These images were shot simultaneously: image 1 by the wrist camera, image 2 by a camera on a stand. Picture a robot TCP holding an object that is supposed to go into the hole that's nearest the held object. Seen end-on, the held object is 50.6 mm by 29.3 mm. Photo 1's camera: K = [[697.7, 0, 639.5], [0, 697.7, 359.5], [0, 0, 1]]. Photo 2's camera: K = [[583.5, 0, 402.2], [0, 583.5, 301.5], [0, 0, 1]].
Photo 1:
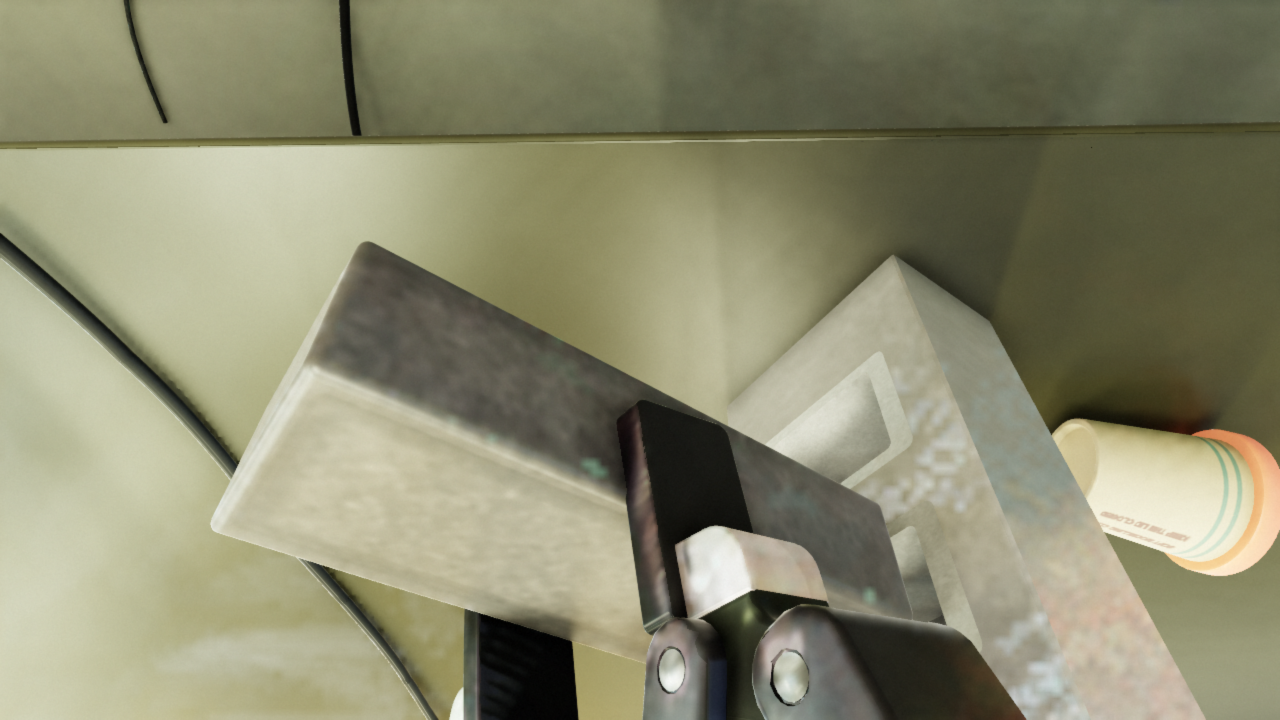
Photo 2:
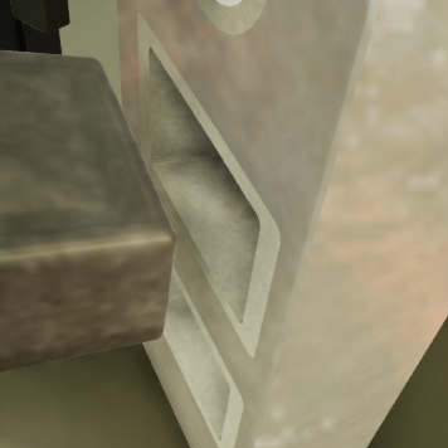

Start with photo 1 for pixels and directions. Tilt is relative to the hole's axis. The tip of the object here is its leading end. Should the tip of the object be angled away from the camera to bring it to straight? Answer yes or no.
no

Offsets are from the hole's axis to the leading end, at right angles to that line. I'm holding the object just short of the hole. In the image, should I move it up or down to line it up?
down

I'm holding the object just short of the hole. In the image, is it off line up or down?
up

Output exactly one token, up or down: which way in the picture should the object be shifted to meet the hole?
down
